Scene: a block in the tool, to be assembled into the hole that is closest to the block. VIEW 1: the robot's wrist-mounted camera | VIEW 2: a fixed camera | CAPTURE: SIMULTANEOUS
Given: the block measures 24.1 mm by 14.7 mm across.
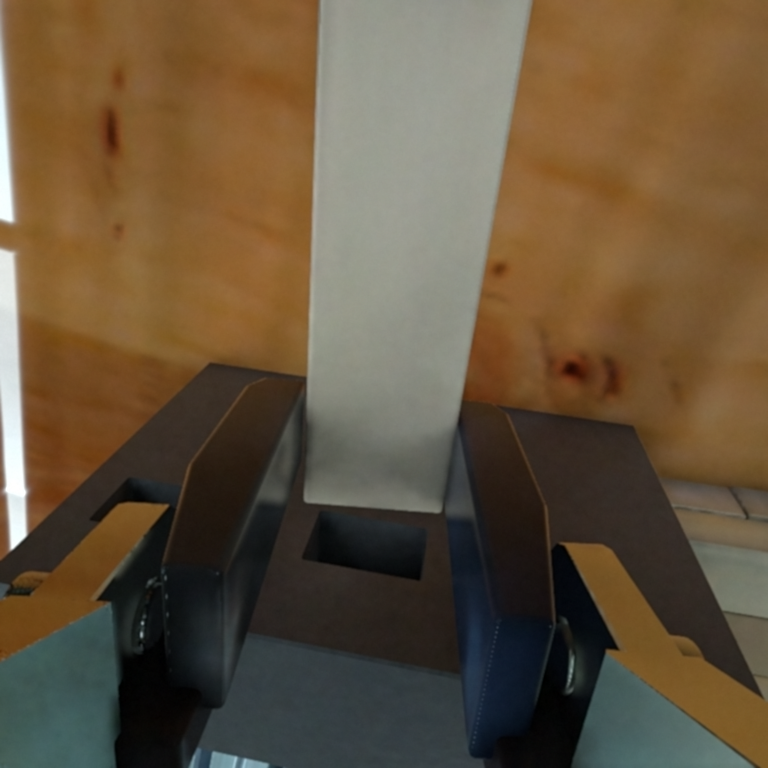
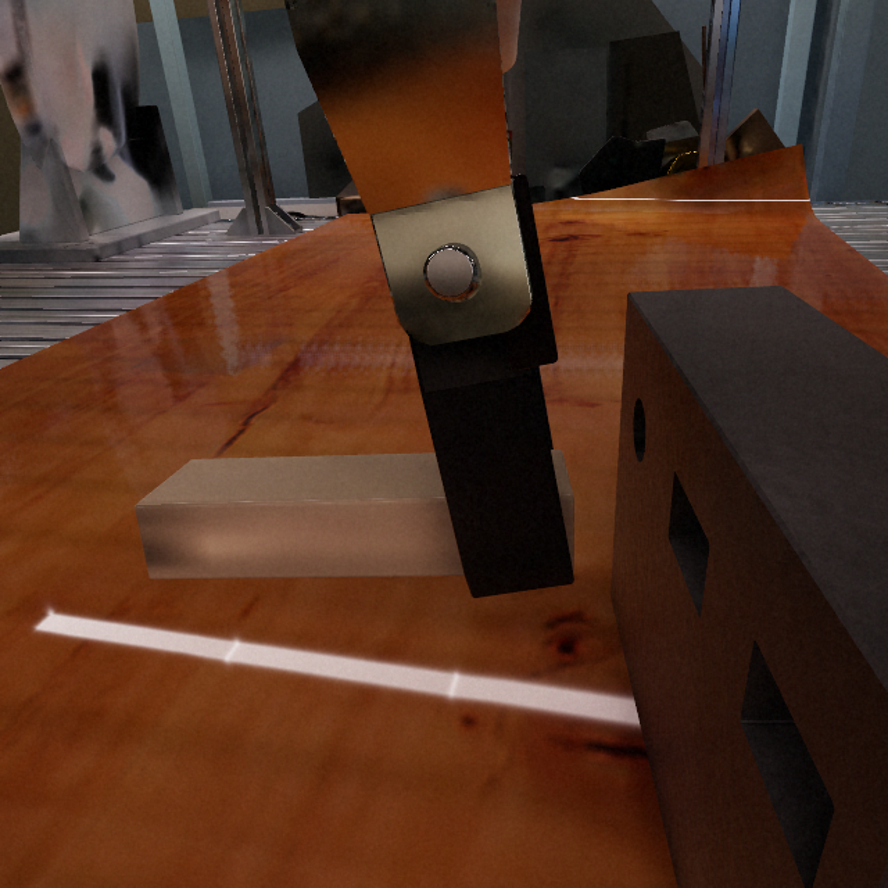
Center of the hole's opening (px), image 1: [367, 543]
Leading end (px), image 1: [373, 483]
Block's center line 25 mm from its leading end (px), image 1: [386, 361]
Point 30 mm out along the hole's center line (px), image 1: [378, 424]
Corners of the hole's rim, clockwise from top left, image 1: [320, 510], [428, 528], [421, 581], [300, 559]
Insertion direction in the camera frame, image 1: [-0.09, 0.88, 0.46]
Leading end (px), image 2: [568, 507]
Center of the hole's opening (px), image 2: [686, 540]
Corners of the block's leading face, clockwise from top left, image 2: [562, 448], [574, 496], [574, 576], [562, 517]
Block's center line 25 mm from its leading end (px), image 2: [431, 510]
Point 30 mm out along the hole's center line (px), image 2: [520, 542]
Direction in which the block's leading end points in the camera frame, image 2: [1.00, -0.03, -0.09]
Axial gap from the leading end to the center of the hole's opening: 21.4 mm
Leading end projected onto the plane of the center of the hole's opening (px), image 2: [688, 505]
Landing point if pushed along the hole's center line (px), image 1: [365, 567]
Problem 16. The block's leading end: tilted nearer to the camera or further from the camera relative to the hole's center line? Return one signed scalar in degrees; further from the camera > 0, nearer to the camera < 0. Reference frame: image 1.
-0.2
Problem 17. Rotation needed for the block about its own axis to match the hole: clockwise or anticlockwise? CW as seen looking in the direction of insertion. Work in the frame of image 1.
Clockwise
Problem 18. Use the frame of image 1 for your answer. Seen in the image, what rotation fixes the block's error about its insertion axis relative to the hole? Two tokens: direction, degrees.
clockwise 8.4
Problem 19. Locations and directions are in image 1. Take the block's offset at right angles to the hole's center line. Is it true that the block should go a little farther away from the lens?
Yes
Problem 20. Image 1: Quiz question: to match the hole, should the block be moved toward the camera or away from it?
Away from it
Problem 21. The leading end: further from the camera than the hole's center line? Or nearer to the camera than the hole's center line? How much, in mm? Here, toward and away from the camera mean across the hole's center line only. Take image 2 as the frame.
3.0 mm nearer
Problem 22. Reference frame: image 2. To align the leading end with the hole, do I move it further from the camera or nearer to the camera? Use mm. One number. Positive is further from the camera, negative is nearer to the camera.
3.0
